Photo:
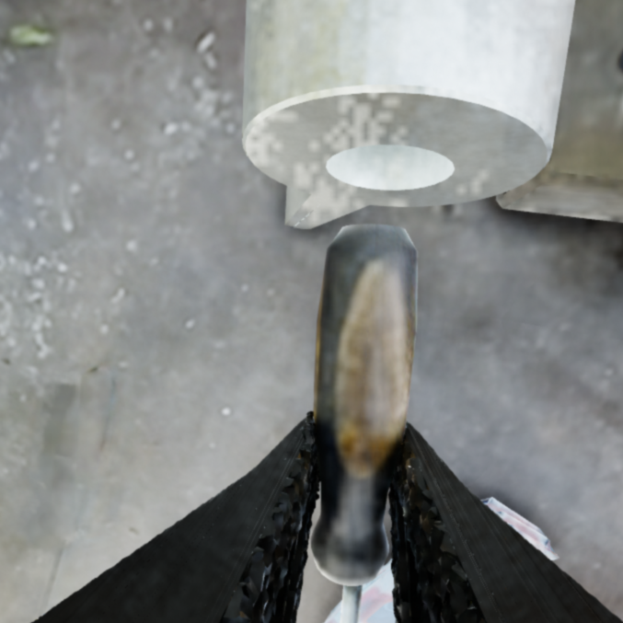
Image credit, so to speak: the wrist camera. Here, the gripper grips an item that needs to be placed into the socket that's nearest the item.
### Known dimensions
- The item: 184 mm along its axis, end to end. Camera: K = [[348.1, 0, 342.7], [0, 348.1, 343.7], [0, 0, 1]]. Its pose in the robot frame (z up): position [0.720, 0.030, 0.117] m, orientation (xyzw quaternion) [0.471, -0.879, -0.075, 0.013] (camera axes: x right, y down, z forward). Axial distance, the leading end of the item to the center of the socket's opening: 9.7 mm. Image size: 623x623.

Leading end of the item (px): (374, 225)
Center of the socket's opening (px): (388, 171)
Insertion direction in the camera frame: [0.08, -0.99, -0.15]
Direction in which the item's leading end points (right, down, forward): [0.07, -0.99, -0.15]
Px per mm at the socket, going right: 4.8
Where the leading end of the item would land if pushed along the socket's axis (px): (378, 180)
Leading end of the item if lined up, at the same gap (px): (384, 219)
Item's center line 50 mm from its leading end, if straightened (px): (356, 430)
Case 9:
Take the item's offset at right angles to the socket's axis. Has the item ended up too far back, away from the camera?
Yes
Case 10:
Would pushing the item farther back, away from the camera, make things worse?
Yes
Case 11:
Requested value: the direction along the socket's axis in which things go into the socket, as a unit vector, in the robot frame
[0.79, -0.62, 0.00]
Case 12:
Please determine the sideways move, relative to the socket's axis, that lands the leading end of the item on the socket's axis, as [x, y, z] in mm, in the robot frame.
[-1.2, -1.5, 6.4]
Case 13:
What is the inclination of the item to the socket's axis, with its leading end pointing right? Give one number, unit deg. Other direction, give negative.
0
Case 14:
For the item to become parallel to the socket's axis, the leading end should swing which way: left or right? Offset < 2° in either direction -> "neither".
neither
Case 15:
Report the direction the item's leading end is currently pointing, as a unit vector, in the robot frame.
[0.79, -0.61, 0.01]
